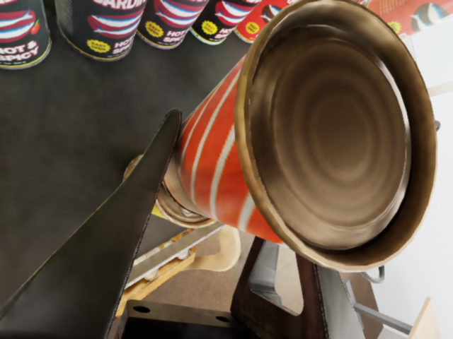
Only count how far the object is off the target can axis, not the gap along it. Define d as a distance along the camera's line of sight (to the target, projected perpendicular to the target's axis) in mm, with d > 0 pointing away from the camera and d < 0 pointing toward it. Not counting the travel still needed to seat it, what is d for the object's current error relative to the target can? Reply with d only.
4.0

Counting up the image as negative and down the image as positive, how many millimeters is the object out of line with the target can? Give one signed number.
-6.8 mm

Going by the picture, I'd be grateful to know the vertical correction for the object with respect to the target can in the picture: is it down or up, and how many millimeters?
Down, 6.8 mm

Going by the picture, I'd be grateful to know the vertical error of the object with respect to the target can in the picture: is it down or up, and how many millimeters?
Up, 6.8 mm

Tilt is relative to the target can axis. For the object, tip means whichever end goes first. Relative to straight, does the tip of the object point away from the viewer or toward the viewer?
away
